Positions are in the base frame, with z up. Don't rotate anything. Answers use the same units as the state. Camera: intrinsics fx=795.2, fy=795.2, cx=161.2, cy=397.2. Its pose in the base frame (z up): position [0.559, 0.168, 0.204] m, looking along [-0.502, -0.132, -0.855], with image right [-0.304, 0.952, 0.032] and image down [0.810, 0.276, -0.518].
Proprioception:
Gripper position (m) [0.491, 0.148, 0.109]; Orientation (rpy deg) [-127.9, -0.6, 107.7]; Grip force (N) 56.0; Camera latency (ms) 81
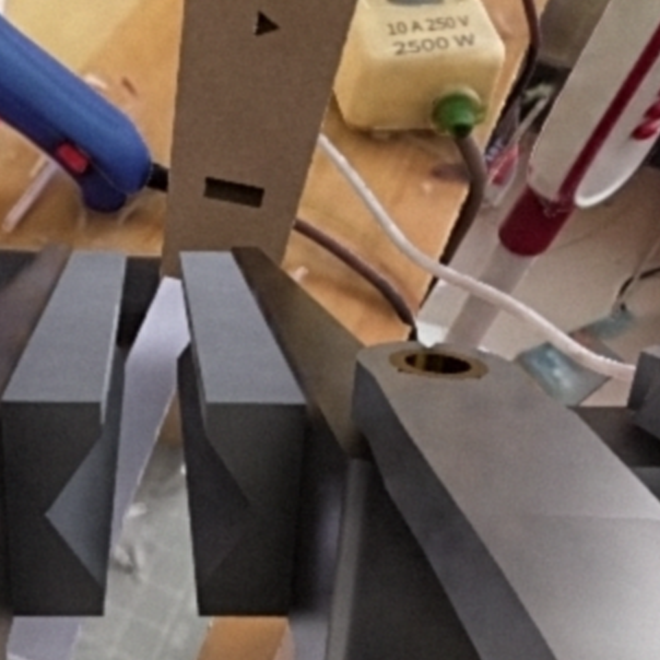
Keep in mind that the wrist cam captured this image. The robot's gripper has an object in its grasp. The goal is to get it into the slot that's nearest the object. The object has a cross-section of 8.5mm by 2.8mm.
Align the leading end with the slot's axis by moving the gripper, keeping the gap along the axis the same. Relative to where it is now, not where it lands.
[0.000, 0.004, 0.003]
